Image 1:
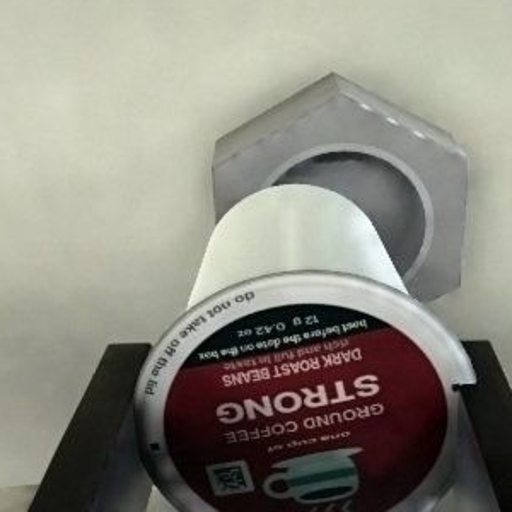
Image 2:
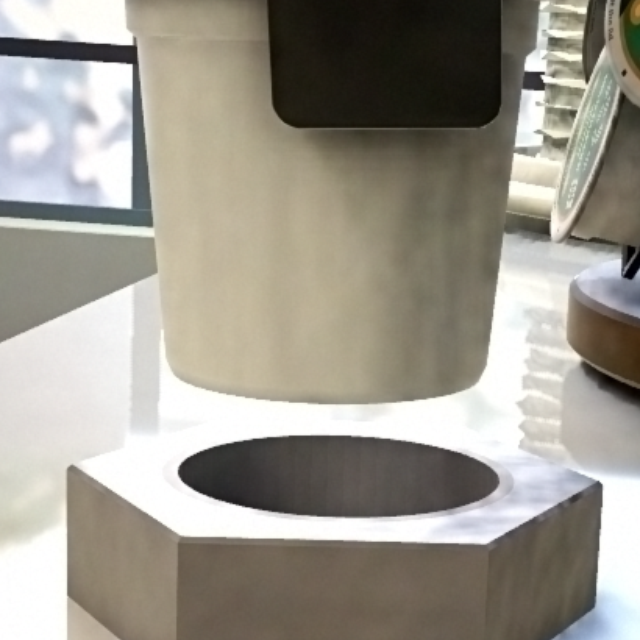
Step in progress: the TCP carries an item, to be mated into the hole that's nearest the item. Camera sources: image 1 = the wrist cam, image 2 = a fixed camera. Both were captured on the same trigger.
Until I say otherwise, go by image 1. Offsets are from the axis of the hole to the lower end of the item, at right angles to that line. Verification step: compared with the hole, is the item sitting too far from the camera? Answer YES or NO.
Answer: NO
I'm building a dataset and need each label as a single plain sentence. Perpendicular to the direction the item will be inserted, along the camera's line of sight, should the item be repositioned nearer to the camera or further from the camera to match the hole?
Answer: It should be repositioned further from the camera.
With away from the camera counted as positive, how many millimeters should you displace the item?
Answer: 3 mm
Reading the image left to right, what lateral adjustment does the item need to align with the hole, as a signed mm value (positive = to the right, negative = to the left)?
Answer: +11 mm
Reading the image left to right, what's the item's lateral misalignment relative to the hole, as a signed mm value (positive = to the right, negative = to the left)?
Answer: -11 mm
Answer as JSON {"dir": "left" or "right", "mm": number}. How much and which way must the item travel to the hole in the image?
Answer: {"dir": "right", "mm": 11}
